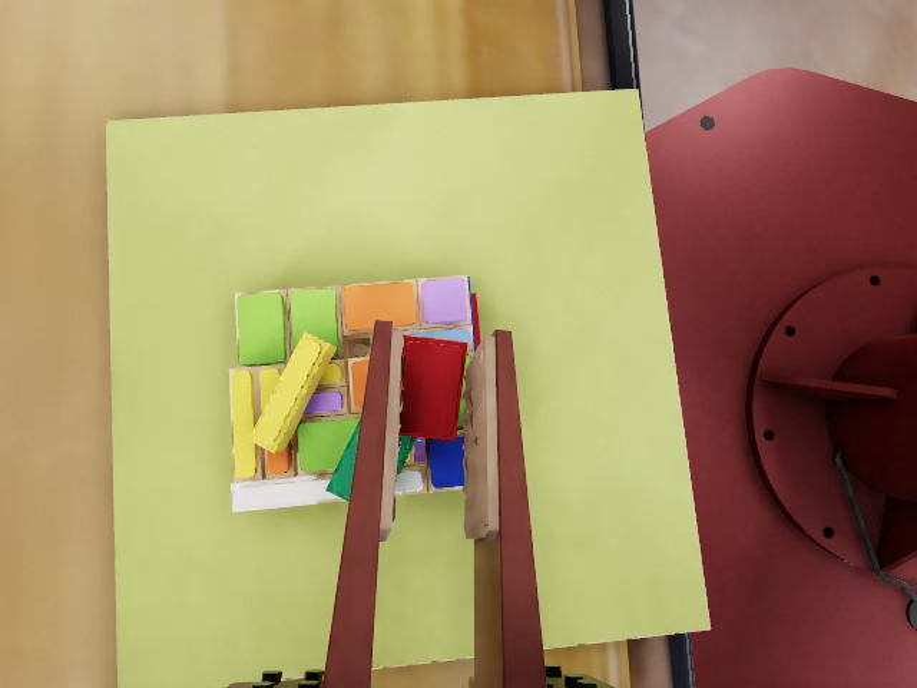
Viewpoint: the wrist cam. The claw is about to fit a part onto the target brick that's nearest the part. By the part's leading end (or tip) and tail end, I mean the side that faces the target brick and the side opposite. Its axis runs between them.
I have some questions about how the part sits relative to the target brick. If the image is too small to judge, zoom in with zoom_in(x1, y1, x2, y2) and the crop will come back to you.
zoom_in(270, 210, 650, 590)
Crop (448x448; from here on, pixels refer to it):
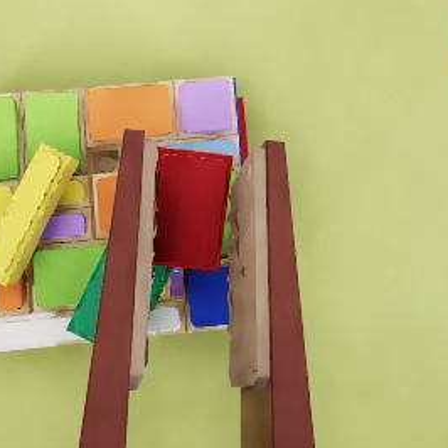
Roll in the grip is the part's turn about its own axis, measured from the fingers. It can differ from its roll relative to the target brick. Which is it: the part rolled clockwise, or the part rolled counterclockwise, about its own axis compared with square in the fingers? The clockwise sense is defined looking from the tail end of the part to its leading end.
Clockwise
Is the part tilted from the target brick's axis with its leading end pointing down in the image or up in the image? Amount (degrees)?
Up, 10 degrees
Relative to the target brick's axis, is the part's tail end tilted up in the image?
No
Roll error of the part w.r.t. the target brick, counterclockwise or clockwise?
Counterclockwise
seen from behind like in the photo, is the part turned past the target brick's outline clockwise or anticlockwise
anticlockwise
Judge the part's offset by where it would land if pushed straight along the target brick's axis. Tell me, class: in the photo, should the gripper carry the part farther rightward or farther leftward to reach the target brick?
It should carry it farther leftward.
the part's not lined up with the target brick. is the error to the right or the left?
to the right
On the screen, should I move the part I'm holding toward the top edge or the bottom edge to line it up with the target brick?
bottom
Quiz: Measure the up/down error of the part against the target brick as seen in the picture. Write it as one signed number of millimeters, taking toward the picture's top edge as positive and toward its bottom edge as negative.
+17 mm
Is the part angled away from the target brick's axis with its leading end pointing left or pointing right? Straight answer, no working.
Left
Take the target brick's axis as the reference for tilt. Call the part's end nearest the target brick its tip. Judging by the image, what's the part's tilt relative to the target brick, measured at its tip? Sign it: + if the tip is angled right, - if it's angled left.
-6°
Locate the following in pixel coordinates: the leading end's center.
(184, 203)
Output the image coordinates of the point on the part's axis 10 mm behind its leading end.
(188, 210)
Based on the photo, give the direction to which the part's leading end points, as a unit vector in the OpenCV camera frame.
[-0.14, -0.06, 0.99]
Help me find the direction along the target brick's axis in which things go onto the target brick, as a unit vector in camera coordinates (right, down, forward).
[-0.04, 0.11, 0.99]
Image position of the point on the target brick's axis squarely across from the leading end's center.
(126, 281)
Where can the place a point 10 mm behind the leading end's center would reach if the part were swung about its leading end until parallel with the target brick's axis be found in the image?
(183, 201)
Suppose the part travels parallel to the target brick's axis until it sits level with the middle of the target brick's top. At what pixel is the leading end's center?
(184, 204)
